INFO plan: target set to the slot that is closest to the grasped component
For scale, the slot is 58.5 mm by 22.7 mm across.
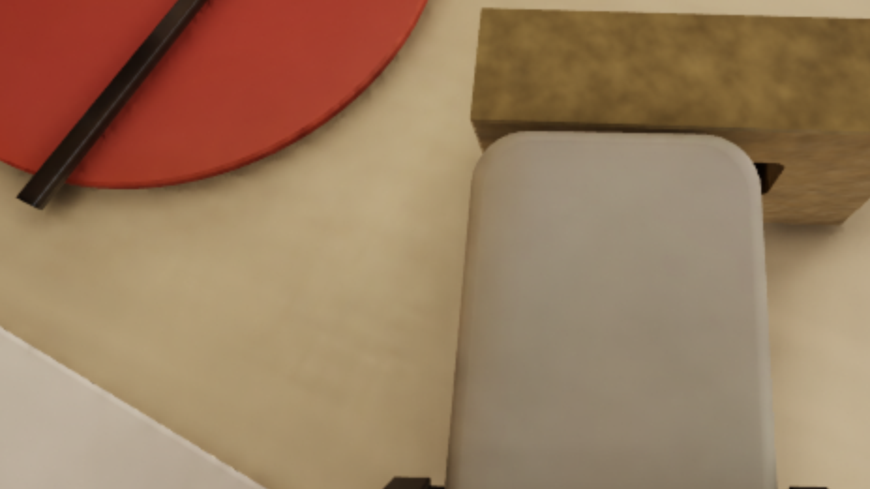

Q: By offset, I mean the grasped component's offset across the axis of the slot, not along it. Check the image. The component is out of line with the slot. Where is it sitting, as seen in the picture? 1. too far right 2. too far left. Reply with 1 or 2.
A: 2
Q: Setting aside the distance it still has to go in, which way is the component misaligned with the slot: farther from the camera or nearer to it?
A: Nearer
